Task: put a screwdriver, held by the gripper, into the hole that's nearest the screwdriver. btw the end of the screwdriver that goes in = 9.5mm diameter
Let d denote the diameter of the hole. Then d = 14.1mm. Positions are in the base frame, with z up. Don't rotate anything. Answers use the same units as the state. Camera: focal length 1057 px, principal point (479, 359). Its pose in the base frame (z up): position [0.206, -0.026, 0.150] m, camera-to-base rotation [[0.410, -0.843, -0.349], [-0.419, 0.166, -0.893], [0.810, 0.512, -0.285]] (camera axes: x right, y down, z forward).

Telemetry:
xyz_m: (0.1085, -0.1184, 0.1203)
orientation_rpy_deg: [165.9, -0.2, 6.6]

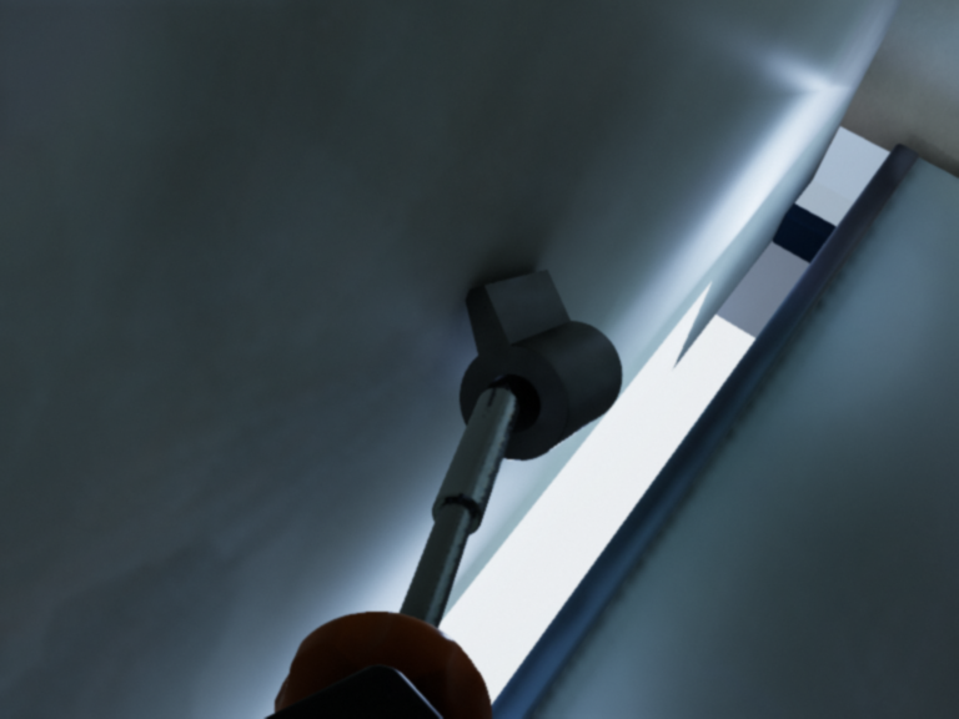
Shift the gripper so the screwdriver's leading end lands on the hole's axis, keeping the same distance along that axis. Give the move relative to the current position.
(-0.0044, 0.0000, 0.0023)
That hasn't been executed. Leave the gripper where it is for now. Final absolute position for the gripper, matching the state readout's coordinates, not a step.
(0.1085, -0.1184, 0.1203)
